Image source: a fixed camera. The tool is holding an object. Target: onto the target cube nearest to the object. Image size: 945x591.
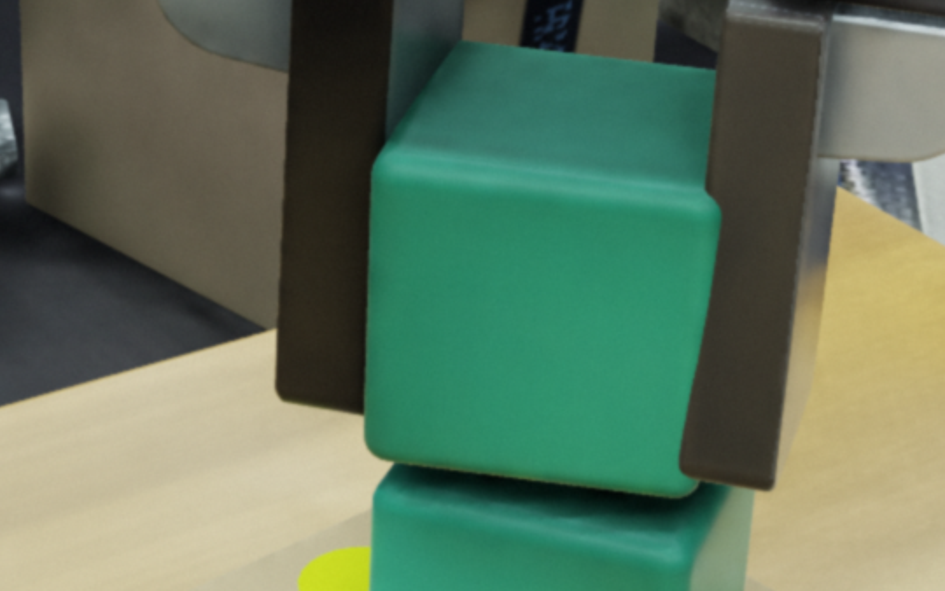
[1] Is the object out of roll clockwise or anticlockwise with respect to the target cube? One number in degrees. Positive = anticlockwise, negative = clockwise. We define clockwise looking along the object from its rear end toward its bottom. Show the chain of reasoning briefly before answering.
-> Across its bottom, its midline runs from [395, 386] to [713, 426]
Matched to the target cube, that would run from [402, 374] to [709, 438]
So it's rolled about 9° anticlockwise
Final answer: 9
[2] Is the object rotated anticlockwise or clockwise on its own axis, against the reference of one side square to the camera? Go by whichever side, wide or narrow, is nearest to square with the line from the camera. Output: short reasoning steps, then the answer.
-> Across its bottom, its midline runs from [395, 386] to [713, 426]
Square to the camera, that would run from [392, 396] to [714, 416]
So it's rolled about 7° clockwise
Final answer: clockwise
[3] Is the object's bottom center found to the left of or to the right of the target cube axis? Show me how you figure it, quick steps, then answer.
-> Bottom at [553, 406], target cube at [575, 440]
Gap along the axis ≈ 2.9 mm
Pushed straight on, it lands at [551, 437]
Its miss has a component of 24.0 px to the left
Scale that way ≈ 12.56 px/mm
Offset = 24.0 / 12.56 = 1.9 mm
Final answer: left
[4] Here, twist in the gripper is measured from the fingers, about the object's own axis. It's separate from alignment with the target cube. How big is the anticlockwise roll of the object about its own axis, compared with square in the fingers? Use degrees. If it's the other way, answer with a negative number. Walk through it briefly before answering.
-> Across its bottom, its midline runs from [395, 386] to [713, 426]
Square in the fingers, that would run from [399, 379] to [711, 433]
So it's rolled about 5° anticlockwise
Final answer: 5
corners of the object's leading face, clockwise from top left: [428, 313], [729, 351], [695, 510], [358, 467]
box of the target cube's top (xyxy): [367, 339, 766, 555]
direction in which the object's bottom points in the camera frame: [-0.09, 0.90, 0.43]
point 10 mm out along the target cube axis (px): [583, 330]
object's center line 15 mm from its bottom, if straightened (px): [565, 237]
